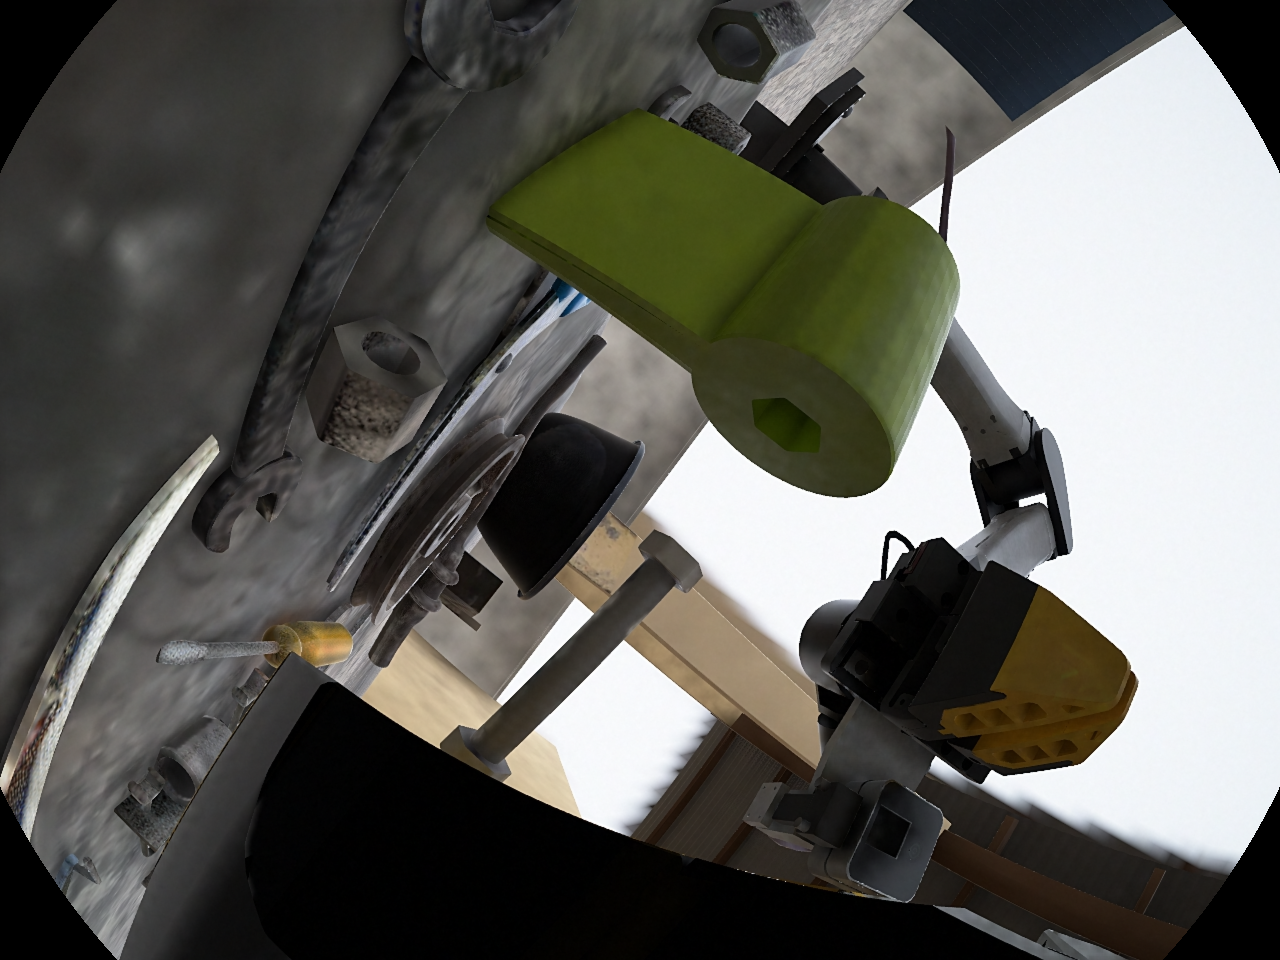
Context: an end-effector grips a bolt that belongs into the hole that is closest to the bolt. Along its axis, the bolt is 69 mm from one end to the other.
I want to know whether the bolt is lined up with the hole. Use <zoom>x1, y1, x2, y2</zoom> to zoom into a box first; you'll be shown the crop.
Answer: <zoom>400, 270, 880, 750</zoom>
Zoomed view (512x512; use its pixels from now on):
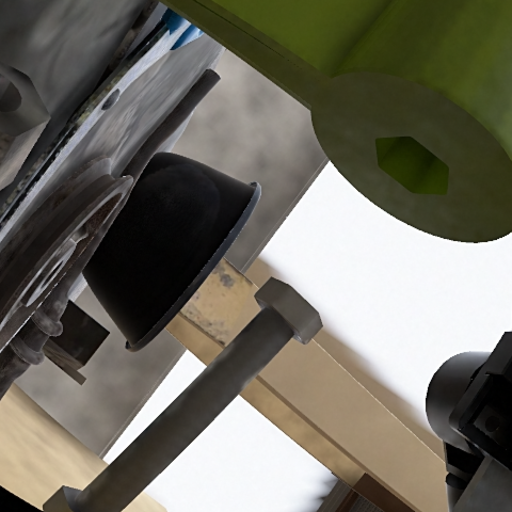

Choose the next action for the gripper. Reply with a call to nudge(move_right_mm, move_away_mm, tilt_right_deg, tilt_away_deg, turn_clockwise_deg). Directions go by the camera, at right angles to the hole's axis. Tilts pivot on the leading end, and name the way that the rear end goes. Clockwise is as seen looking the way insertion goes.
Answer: nudge(3.1, -2.1, 7, 0, 0)

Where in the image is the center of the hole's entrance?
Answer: [411, 166]

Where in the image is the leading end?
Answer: [297, 301]

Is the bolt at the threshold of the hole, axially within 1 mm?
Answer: No

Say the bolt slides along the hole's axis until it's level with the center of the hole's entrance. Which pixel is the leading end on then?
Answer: [392, 161]

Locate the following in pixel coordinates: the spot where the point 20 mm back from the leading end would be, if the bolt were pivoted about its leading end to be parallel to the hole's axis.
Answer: [217, 410]
